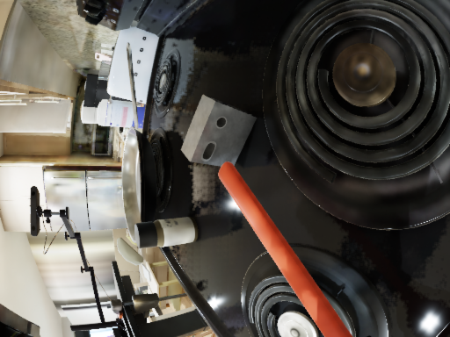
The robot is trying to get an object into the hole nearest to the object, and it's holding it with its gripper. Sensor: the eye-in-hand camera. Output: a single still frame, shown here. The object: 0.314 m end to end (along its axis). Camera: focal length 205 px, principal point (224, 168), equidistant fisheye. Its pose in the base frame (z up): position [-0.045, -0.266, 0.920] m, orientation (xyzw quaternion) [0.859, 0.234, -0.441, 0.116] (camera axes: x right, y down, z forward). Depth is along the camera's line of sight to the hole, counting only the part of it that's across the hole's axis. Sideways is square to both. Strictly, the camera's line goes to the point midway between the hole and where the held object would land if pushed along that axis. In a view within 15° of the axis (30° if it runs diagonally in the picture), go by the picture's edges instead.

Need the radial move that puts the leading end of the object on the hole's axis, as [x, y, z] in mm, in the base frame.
[0.0, -0.3, -1.9]
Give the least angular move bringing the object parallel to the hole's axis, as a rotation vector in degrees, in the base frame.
[0, 3, 7]
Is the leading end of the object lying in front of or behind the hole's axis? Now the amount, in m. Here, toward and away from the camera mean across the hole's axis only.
In front, 0.0017 m
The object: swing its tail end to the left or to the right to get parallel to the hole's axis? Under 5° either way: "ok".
Right
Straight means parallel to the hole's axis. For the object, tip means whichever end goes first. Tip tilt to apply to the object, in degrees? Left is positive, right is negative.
+8°
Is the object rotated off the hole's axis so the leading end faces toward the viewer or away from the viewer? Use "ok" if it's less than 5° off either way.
ok
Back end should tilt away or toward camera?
toward
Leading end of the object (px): (223, 166)
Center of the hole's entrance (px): (208, 151)
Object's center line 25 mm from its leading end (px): (236, 186)
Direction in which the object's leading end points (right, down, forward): [-0.42, -0.61, 0.67]
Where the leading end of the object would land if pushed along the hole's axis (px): (207, 151)
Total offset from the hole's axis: 0.0019 m
